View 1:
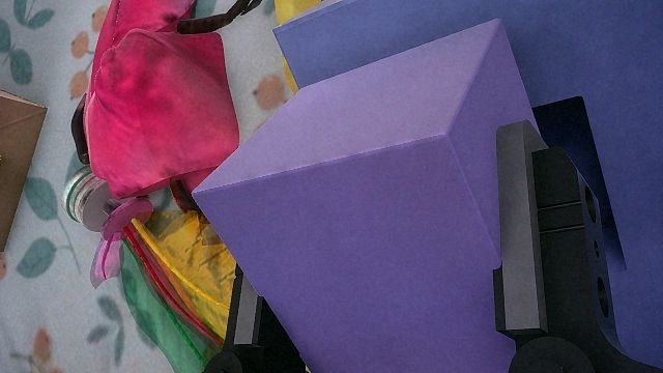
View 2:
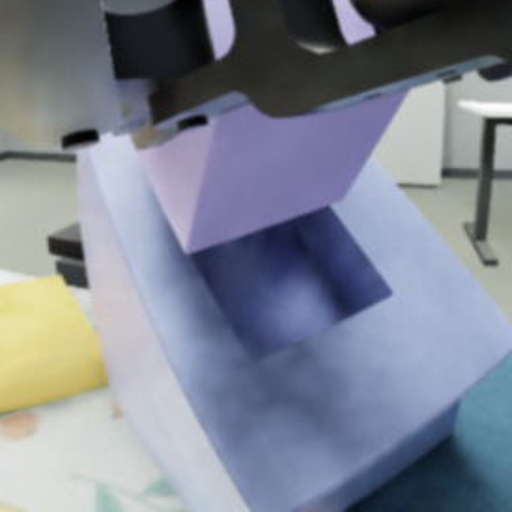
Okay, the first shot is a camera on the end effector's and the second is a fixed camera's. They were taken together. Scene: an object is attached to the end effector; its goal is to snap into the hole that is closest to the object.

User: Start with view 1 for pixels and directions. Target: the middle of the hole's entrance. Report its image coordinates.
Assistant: [502, 208]

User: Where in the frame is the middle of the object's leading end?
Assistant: [431, 150]

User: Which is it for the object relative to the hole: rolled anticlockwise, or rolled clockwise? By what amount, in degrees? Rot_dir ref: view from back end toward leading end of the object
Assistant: Anticlockwise, 1 deg

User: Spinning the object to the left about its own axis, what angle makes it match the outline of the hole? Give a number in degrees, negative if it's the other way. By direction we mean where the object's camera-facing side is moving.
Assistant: -1

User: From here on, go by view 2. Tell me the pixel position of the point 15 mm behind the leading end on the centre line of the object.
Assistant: [241, 120]

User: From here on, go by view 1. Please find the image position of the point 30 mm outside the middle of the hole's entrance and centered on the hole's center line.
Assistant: [488, 272]

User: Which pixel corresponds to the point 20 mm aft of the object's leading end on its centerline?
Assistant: [408, 195]

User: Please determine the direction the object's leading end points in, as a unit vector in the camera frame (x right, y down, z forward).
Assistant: [0.38, -0.54, 0.75]

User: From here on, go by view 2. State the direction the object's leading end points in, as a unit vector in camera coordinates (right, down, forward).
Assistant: [-0.33, 0.66, 0.67]

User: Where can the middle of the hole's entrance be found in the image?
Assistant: [282, 253]

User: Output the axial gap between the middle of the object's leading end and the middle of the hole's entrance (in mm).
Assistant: 14.9 mm

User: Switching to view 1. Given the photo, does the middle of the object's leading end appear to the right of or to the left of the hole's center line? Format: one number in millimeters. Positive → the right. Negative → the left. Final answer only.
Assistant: -22.0

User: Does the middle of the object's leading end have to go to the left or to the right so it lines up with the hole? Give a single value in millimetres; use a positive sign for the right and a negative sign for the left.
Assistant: 22.0

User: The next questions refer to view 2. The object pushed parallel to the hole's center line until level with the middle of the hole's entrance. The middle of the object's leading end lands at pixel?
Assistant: [219, 191]

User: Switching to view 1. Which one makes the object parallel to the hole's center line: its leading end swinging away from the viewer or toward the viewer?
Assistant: Away

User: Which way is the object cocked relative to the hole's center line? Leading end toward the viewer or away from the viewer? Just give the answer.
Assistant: Toward

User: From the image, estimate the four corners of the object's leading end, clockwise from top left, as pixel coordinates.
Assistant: [300, 87], [500, 15], [571, 217], [382, 245]

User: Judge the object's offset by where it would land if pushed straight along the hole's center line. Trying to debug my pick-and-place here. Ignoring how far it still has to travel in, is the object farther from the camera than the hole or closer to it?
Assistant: Closer

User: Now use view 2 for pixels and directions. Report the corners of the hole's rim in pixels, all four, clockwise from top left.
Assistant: [165, 204], [308, 175], [397, 295], [247, 363]

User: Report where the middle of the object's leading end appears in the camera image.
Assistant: [230, 157]

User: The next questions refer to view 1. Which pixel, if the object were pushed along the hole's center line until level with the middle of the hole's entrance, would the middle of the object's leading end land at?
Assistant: [443, 127]
